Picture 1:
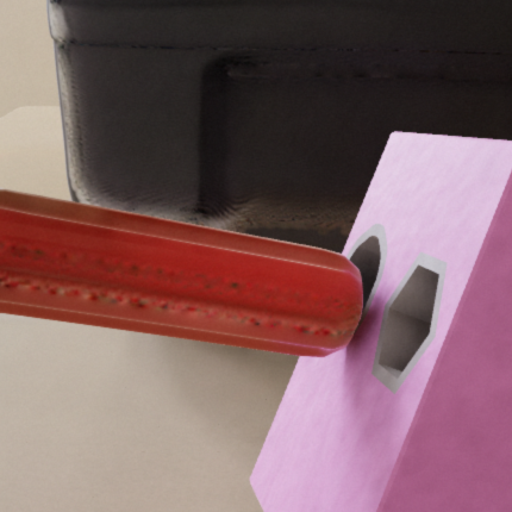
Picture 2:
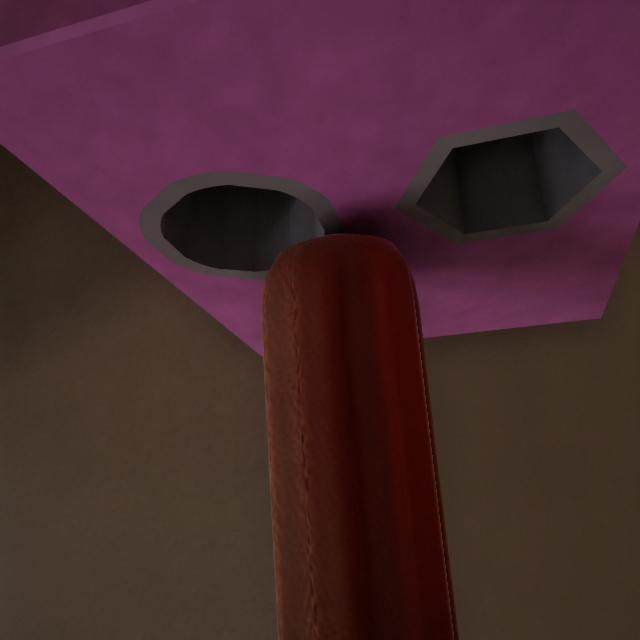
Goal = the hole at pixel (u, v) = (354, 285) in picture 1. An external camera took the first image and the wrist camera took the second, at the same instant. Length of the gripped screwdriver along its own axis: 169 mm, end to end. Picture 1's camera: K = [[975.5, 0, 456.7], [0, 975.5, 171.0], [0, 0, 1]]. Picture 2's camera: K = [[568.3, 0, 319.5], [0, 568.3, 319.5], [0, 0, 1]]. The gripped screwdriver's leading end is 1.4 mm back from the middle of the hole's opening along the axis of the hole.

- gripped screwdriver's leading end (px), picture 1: (357, 309)
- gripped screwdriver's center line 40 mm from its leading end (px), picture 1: (111, 269)
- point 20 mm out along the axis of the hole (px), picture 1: (251, 247)
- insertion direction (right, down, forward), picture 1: [0.85, 0.38, 0.36]
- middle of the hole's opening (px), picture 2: (243, 234)
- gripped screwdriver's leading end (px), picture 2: (334, 242)
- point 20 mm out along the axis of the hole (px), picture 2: (235, 397)
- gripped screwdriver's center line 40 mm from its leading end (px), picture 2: (367, 610)
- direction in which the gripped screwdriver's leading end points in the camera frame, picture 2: [-0.08, -0.97, 0.23]
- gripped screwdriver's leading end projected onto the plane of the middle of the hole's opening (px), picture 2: (334, 232)
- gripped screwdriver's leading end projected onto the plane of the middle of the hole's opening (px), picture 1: (364, 312)
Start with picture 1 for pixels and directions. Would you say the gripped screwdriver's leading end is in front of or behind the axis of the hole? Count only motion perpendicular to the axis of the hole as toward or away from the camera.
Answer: in front
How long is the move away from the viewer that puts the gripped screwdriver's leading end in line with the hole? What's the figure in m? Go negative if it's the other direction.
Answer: 0.0102
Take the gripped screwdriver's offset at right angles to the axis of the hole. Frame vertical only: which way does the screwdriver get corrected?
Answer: Toward the top
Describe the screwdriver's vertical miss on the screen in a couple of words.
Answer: Too far down
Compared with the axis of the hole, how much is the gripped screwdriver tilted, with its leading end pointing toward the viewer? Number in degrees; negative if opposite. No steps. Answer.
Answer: 0
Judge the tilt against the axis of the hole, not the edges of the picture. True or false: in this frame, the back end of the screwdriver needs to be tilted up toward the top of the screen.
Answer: True
